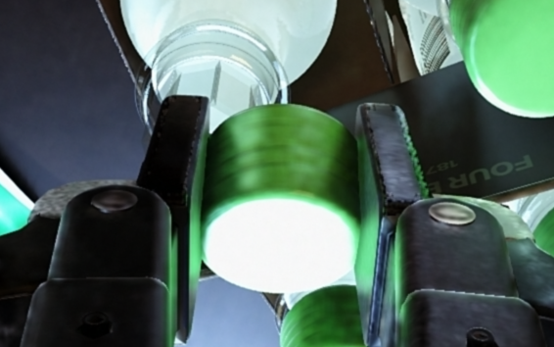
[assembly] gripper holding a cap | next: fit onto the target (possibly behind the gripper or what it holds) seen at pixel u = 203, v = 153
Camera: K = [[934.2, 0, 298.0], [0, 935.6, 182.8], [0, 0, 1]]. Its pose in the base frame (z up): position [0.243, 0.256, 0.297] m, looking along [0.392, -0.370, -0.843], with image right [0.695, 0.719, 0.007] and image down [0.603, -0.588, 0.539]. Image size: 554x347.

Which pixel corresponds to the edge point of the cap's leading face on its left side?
[201, 152]

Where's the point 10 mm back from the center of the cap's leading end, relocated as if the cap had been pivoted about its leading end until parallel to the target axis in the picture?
[281, 193]

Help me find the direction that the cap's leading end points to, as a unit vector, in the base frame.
[-0.19, 0.20, -0.96]

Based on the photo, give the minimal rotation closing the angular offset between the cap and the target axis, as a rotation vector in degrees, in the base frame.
[-12, -11, 0]

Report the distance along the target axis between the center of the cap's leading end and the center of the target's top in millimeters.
4.8 mm

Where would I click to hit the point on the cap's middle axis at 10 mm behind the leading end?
[281, 207]

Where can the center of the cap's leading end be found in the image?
[282, 158]

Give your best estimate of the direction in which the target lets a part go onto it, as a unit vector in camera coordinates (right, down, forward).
[-0.01, -0.54, 0.84]

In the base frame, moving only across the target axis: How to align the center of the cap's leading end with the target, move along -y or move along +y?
-y

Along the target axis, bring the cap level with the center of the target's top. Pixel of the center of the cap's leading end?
[282, 143]

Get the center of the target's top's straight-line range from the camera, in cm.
15.3 cm

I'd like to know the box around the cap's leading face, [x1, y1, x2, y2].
[201, 100, 362, 210]

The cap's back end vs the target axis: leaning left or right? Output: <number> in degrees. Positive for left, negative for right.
-1

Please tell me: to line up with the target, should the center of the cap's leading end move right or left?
Left

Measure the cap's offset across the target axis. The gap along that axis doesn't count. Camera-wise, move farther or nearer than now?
Farther

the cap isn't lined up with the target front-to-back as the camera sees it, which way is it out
forward, toward the camera

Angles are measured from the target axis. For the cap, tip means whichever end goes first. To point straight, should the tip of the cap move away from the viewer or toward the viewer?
away

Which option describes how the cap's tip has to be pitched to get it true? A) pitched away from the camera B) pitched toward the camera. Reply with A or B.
A

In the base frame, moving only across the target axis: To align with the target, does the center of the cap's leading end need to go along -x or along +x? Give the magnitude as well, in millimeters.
7.6 mm -x

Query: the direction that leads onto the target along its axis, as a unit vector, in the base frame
[0.00, 0.00, -1.00]
